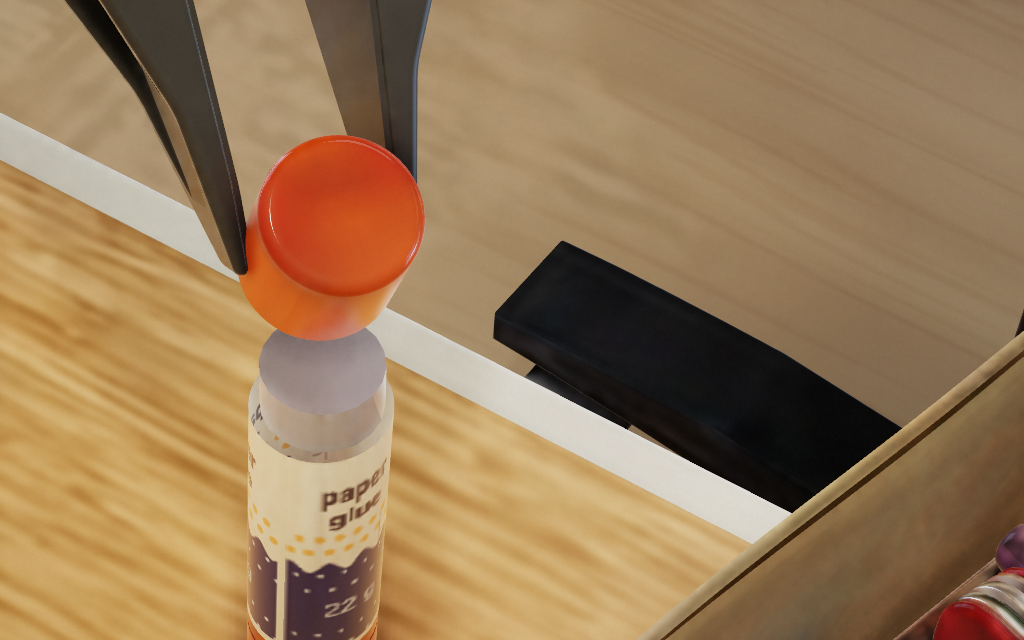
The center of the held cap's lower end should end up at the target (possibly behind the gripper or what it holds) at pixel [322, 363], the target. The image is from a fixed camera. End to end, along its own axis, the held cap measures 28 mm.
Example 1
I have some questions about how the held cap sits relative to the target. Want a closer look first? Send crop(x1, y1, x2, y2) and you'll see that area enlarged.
crop(80, 60, 570, 550)
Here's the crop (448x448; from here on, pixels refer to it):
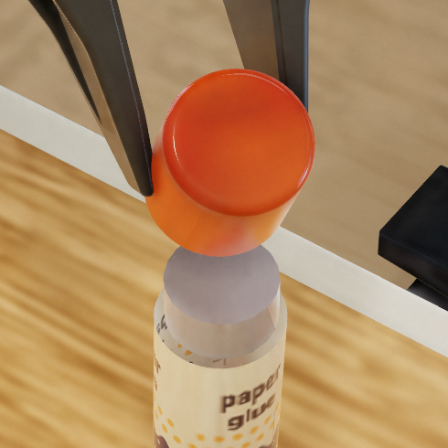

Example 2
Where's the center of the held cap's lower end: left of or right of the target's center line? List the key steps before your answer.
Lower end at (217, 185), target at (221, 277)
Gap along the axis ≈ 24.8 mm
Pushed straight on, it lands at (216, 269)
Its miss has a component of 4.9 px left
Scale that way ≈ 5.34 px/mm
Offset = 4.9 / 5.34 = 0.9 mm
Answer: Left

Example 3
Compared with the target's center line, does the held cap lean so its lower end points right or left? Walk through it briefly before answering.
Lower end at (217, 185)
20 mm back along its center line: (231, 152)
If it were straight, that would be at (217, 111)
The difference has a component of 14.4 px right
At about 5.78 px/mm, that's 14.4 / 5.78 = 2.5 mm
Its top leans asin(2.5 / 20) = 7° that way, so its lower end points left
Answer: Left

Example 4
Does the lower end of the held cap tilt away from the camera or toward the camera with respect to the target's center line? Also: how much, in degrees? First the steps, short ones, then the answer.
If it were straight, the held cap would be seen about 40° from end-on
It's seen about 18° from end-on
Its top leans 40 - 18 = 22° toward the camera, so its lower end points away from the camera
Answer: 22° away

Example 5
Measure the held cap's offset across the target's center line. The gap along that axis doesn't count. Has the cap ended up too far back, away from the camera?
Yes

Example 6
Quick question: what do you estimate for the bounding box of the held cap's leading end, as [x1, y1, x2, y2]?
[142, 114, 290, 257]

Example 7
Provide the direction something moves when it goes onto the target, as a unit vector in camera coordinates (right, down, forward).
[-0.06, 0.62, 0.78]
